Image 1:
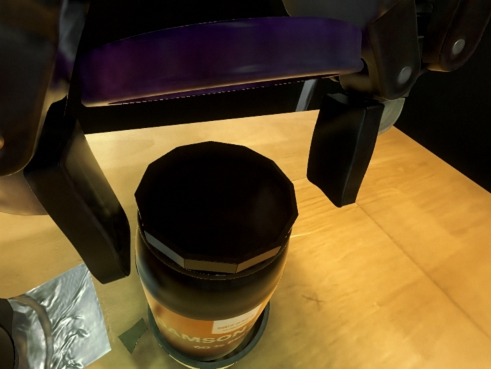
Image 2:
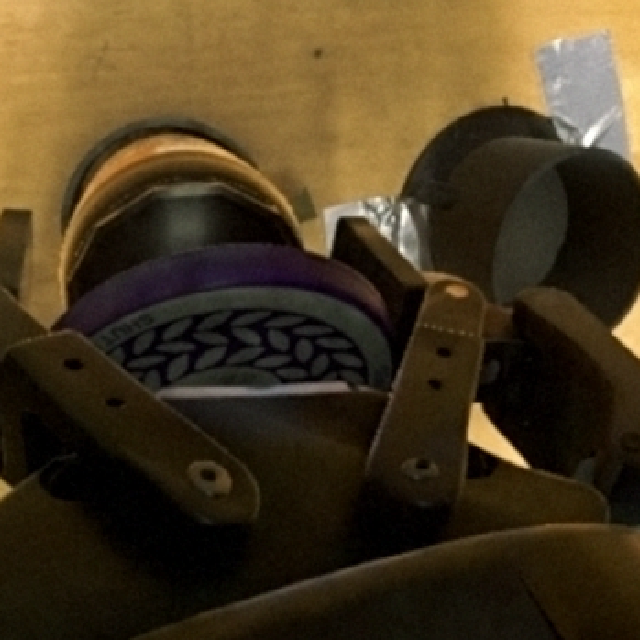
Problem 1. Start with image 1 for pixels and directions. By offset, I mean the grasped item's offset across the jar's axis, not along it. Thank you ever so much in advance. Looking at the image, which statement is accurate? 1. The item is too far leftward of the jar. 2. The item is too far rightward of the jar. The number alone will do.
1

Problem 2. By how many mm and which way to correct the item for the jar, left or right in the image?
2 mm right

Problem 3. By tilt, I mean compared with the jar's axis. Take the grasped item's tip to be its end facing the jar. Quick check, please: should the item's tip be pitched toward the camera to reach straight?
No

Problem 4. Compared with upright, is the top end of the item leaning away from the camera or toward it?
away

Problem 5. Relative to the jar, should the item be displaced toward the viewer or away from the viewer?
Toward the viewer

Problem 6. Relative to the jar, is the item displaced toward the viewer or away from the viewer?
Away from the viewer

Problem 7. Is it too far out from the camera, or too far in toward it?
Too far out from the camera, 2 mm.

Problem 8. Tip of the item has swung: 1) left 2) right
2

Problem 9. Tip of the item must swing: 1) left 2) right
1

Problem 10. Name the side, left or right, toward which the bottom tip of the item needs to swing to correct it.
left
